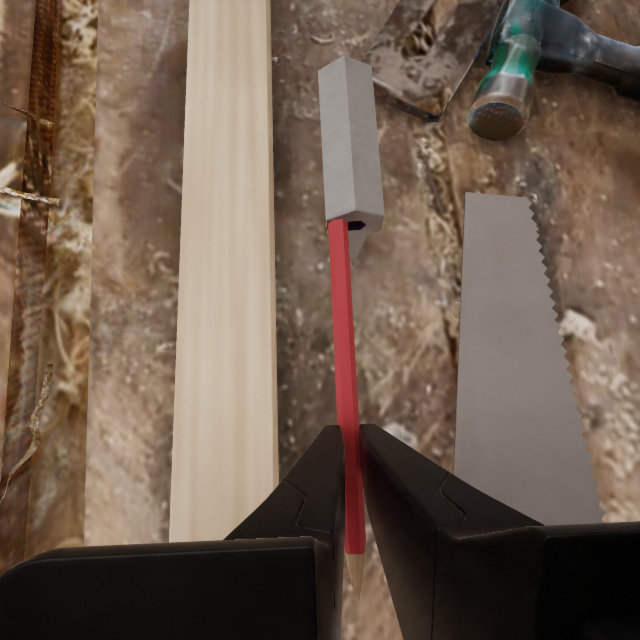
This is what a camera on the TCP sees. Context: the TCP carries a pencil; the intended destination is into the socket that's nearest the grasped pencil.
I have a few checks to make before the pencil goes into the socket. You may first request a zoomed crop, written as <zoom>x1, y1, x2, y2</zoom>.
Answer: <zoom>270, 180, 400, 310</zoom>
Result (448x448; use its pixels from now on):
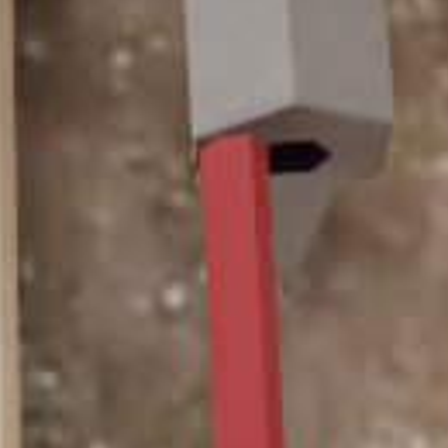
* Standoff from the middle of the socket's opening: 2.5 mm
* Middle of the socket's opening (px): [292, 157]
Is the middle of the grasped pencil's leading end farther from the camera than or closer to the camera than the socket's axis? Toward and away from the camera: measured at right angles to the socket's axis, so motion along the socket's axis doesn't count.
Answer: Closer
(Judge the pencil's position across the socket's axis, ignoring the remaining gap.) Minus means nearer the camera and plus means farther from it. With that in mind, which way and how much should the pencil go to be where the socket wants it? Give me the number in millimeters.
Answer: +7.9 mm
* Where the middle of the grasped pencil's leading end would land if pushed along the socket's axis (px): [232, 124]
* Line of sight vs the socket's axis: 64.6°
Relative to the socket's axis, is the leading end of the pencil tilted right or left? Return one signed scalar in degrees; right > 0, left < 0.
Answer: 0.4
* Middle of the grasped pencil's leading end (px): [233, 150]
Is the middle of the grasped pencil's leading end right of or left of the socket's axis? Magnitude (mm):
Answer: Left, 5.3 mm
